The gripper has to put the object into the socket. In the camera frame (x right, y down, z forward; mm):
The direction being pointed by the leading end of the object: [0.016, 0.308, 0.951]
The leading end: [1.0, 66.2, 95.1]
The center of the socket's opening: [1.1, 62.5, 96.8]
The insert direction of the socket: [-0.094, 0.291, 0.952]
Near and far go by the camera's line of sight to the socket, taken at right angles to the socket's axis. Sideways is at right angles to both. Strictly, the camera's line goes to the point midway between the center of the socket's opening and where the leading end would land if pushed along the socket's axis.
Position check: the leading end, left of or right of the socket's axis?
left
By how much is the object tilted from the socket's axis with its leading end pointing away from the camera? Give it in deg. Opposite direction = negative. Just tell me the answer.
+3
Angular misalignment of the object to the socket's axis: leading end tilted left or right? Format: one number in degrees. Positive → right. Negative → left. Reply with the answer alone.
+6
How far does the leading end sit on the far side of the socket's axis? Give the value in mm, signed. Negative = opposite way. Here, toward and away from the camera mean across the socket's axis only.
+3.8
